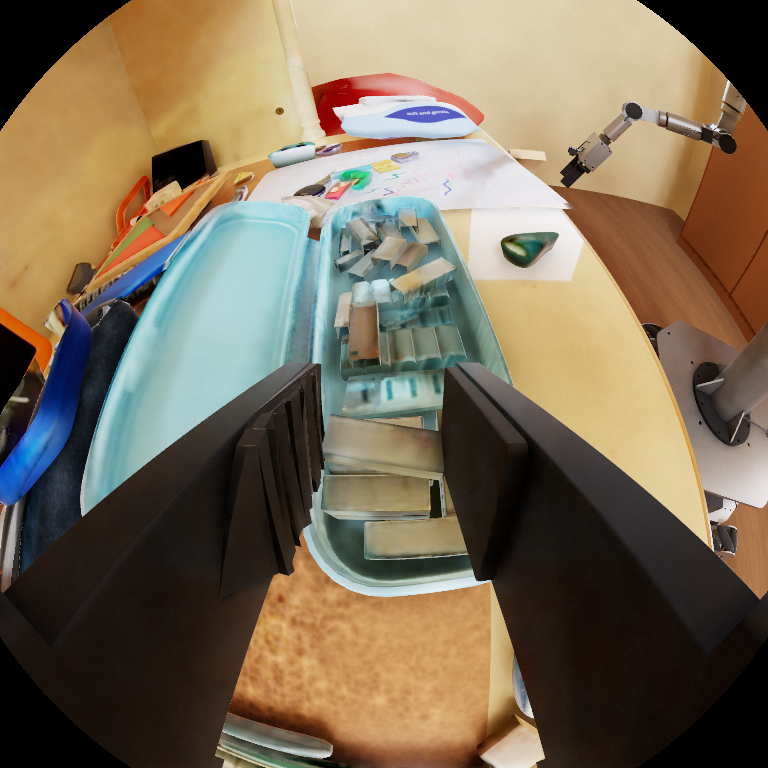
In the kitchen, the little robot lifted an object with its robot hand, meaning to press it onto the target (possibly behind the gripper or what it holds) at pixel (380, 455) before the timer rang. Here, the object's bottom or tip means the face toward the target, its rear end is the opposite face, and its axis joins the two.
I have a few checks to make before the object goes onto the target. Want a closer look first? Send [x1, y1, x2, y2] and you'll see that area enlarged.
[270, 380, 490, 600]
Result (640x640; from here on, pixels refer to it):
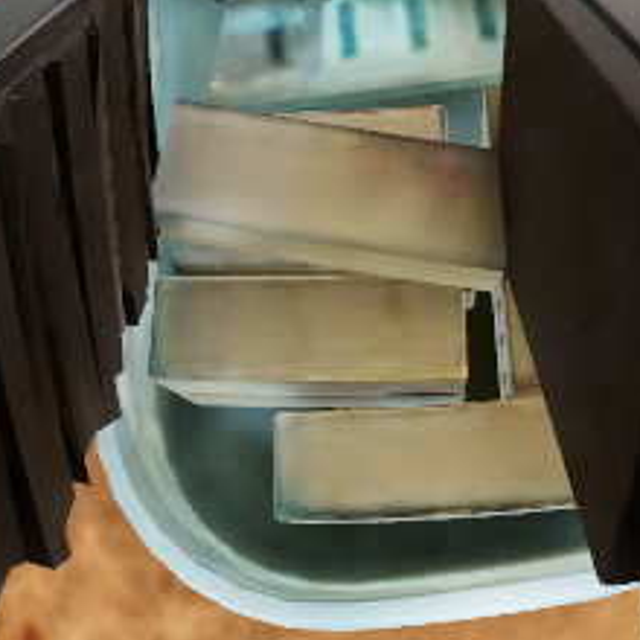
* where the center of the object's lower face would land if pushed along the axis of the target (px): (341, 234)
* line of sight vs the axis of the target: 21°

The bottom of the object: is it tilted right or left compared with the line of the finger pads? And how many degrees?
0°
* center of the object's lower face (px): (333, 208)

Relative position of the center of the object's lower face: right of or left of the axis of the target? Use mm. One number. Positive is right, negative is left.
1

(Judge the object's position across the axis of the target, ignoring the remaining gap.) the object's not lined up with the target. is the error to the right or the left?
to the right

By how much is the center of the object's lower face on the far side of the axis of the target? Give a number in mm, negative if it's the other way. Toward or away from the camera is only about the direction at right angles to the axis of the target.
-2

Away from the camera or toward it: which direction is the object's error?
Toward the camera.
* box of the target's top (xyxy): [167, 163, 480, 272]
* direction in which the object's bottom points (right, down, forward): [0.00, 0.56, 0.83]

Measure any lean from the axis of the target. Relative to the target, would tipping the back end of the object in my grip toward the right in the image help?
No

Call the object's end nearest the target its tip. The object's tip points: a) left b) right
a

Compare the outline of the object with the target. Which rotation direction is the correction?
Counterclockwise
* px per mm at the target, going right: 9.4

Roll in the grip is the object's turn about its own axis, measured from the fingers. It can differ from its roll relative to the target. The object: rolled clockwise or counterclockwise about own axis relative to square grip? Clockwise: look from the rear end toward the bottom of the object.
clockwise
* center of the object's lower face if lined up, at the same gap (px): (311, 193)
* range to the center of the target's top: 9.9 cm
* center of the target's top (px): (321, 219)
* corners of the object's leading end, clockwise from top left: (185, 127), (504, 178), (492, 291), (155, 234)
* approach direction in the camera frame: [0.12, 0.53, 0.84]
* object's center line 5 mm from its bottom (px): (333, 189)
